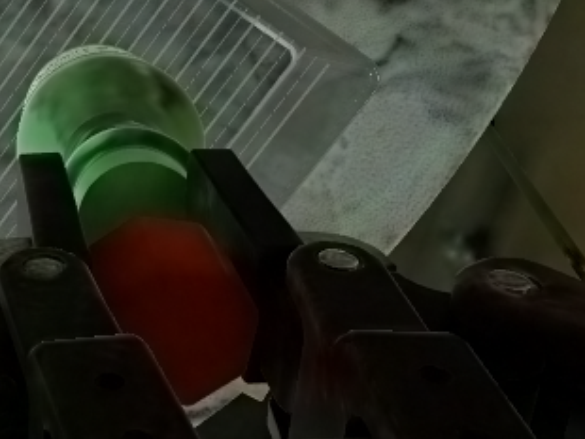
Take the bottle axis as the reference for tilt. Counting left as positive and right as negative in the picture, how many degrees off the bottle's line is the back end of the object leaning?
-7°

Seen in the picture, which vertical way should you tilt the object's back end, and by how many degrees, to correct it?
Up, 15°

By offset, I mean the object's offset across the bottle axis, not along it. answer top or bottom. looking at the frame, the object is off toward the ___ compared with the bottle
bottom
